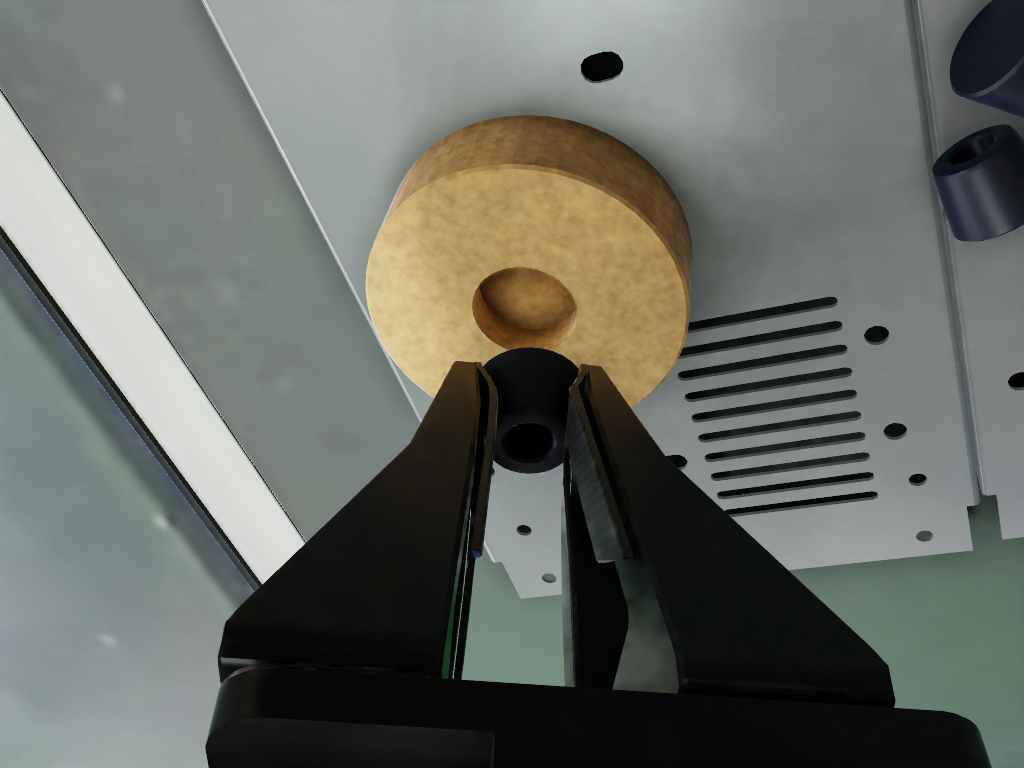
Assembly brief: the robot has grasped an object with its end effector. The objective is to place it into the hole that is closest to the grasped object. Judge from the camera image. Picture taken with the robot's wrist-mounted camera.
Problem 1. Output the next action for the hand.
Tilt the object's rear end 7° left, pivoting on its leading end. Shift the object 4.0 mm left and 5.7 mm to the far side. Then guide it straight in.
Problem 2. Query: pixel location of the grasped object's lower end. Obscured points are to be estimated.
x=530, y=389
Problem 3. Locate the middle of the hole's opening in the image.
x=524, y=311
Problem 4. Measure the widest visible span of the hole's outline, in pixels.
106 px
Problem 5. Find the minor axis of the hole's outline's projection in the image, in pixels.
84 px
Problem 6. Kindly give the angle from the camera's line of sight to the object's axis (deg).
41°
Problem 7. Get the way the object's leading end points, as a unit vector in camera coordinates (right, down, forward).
[0.03, -0.65, 0.76]
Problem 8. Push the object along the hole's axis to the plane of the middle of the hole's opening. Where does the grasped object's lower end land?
x=551, y=291
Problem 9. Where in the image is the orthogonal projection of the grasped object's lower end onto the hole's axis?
x=500, y=409
